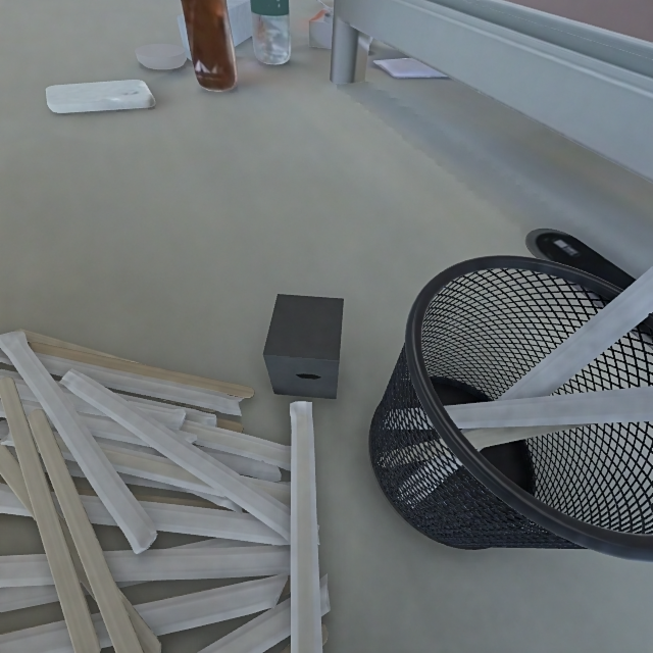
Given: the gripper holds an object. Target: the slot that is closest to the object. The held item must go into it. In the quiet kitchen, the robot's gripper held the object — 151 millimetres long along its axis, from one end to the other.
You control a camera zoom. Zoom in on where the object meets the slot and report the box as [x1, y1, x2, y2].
[240, 340, 380, 480]
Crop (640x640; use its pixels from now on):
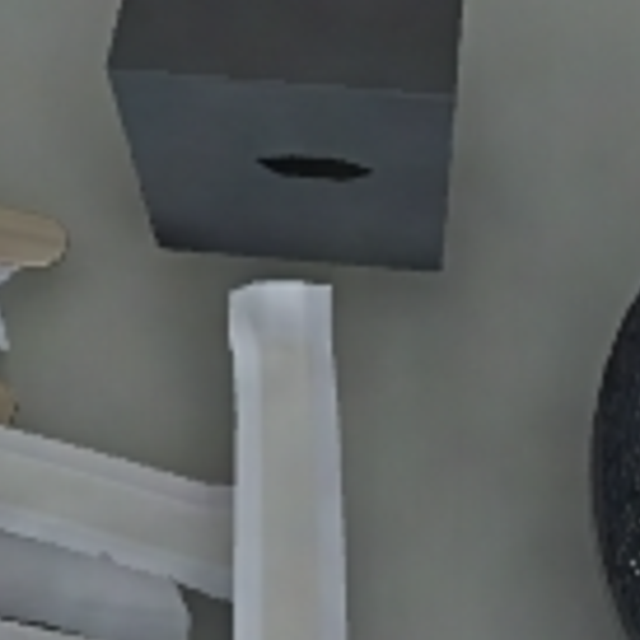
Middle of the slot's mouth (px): (313, 167)
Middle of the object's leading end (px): (281, 284)
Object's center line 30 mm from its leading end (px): (286, 590)
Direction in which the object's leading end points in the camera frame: [-0.06, -0.81, 0.59]
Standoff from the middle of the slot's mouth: 0.0142 m
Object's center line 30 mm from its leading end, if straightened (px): (237, 588)
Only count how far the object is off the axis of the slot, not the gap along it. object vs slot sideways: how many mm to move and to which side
1.7 mm, right
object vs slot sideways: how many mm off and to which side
1.7 mm, left
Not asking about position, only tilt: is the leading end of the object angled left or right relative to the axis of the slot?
Left
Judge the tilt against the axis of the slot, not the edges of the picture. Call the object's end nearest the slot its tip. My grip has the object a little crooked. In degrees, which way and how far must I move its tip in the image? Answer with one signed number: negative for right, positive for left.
-9°
